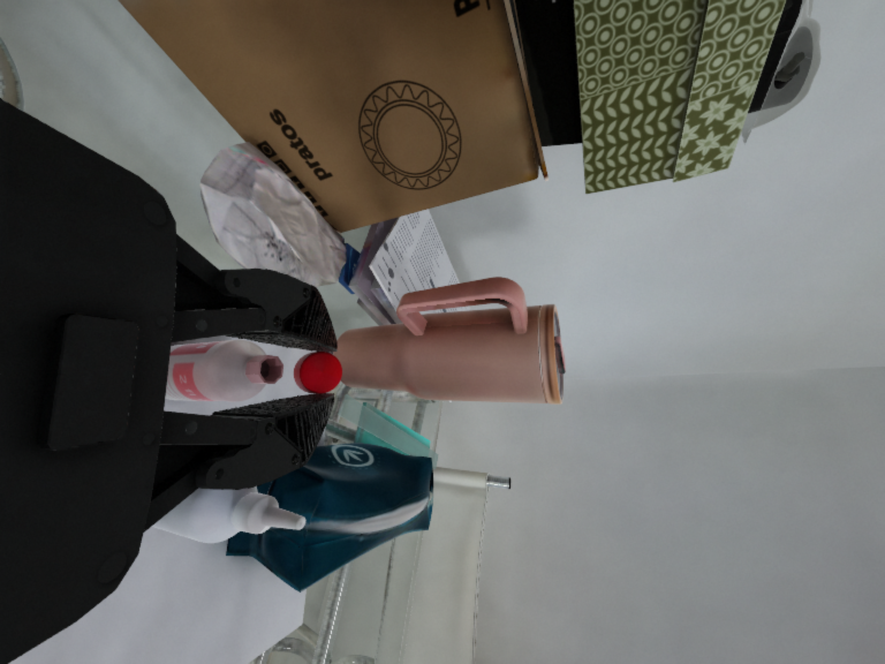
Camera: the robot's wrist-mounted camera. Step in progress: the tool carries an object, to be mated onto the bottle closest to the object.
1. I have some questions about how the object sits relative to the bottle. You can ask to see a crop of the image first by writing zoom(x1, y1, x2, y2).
zoom(230, 270, 370, 410)
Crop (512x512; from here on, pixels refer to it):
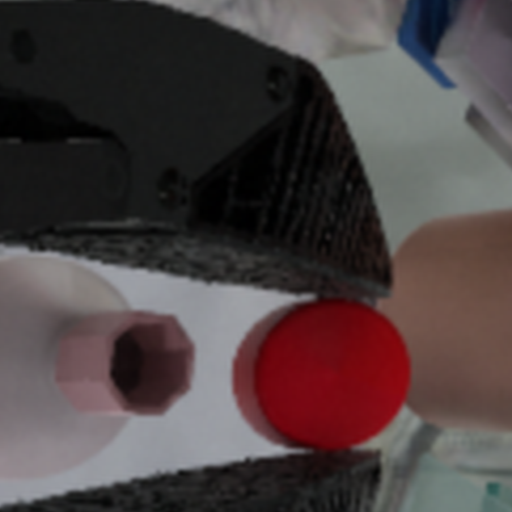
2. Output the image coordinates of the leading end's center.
[309, 374]
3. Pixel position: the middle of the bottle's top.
[150, 362]
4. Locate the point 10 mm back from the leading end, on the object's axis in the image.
[327, 374]
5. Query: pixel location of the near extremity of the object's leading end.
[229, 378]
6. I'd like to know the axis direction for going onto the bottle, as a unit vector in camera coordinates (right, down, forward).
[-0.91, 0.07, 0.41]
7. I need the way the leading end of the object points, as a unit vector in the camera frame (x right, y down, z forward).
[-0.59, 0.11, 0.80]
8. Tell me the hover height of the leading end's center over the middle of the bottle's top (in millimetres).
36.6
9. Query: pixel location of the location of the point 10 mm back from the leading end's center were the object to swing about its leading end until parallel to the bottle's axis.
[357, 373]
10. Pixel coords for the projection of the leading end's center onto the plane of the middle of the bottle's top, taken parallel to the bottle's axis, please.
[150, 378]
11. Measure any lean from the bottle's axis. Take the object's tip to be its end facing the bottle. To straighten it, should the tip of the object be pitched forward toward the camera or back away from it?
The tip should be pitched forward toward the camera.
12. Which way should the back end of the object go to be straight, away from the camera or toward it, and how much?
Away from the camera, 29 degrees.
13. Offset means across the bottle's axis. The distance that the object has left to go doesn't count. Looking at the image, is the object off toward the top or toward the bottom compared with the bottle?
It's off toward the bottom of the image.
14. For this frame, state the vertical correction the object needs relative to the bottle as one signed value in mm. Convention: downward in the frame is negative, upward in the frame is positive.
+2.8 mm
